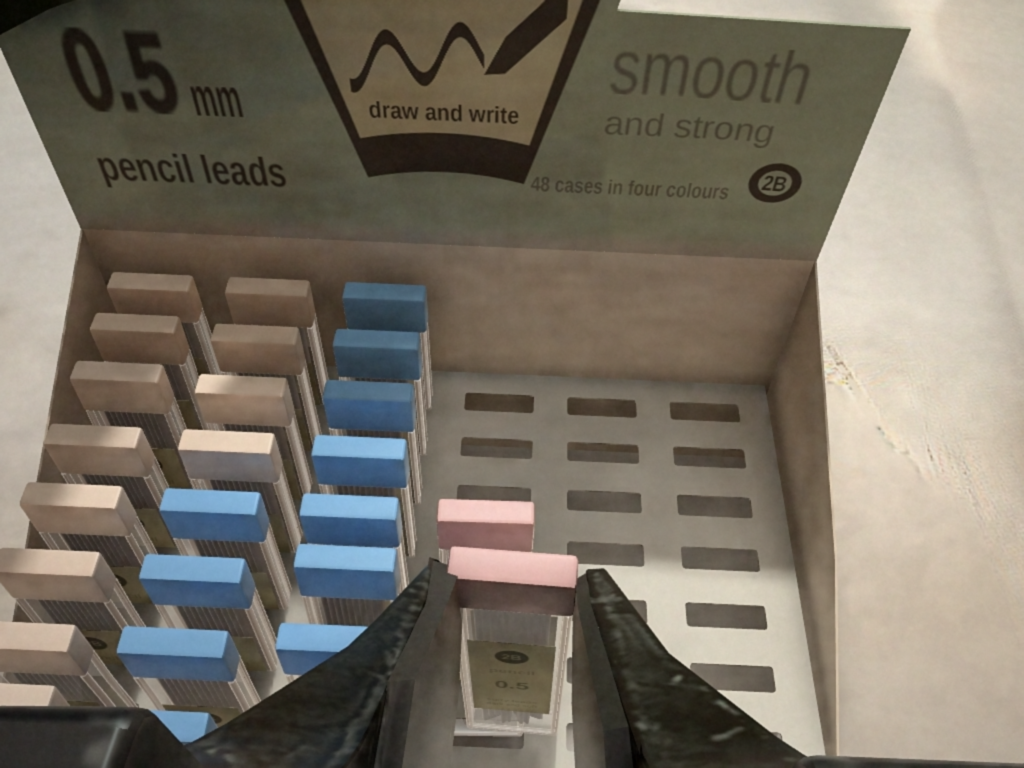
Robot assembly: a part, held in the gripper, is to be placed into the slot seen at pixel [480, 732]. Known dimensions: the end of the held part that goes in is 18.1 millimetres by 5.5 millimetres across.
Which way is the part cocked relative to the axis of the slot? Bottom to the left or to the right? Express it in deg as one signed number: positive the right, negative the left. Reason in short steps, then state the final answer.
Bottom at (512,719)
50 mm back along its center line: (512,627)
If it were straight, that would be at (520,605)
The difference has a component of 7.4 px to the left
At about 6.23 px/mm, that's 7.4 / 6.23 = 1.2 mm
Its rear end leans asin(1.2 / 50) = 1° that way, so its bottom points to the right
Final answer: 1

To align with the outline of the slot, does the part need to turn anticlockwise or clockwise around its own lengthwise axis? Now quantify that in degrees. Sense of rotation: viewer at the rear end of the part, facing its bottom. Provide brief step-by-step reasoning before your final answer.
Across its bottom, its midline runs from (467,715) to (557,723)
Matched to the slot, that would run from (467,717) to (557,721)
So it's rolled about 3° clockwise
Final answer: 3 deg anticlockwise

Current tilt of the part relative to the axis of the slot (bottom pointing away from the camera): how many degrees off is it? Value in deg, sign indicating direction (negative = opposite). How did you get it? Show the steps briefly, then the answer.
Bottom at (512,719)
50 mm back along its center line: (512,627)
If it were straight, that would be at (520,605)
The difference has a component of 22.0 px nearer to the camera
At about 5.76 px/mm, that's 22.0 / 5.76 = 3.8 mm
Its rear end leans asin(3.8 / 50) = 4° that way, so its bottom points further from the camera
Final answer: 4

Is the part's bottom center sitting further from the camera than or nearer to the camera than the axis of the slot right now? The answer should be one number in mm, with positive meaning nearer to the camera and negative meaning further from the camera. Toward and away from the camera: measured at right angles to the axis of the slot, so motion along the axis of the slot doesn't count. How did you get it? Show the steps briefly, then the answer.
Bottom at (512,719), slot at (480,732)
Gap along the axis ≈ 3.0 mm
Pushed straight in, it lands at (512,724)
Its miss has a component of 9.3 px further from the camera
Scale that way ≈ 4.92 px/mm
Offset = 9.3 / 4.92 = 1.9 mm
Final answer: -1.9

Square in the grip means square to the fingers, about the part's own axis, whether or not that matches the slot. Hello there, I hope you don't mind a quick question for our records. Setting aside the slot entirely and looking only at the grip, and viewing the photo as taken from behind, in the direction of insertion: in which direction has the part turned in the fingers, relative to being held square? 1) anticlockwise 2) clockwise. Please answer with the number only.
2

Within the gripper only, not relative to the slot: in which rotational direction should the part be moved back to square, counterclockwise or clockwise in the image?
Counterclockwise

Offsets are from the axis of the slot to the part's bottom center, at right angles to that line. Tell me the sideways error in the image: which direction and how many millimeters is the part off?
Right, 6.4 mm

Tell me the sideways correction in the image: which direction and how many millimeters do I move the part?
Left, 6.4 mm

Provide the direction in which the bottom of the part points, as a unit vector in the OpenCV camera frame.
[0.00, 0.57, 0.82]

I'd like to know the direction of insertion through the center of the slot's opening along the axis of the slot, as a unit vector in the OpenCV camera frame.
[-0.03, 0.63, 0.78]
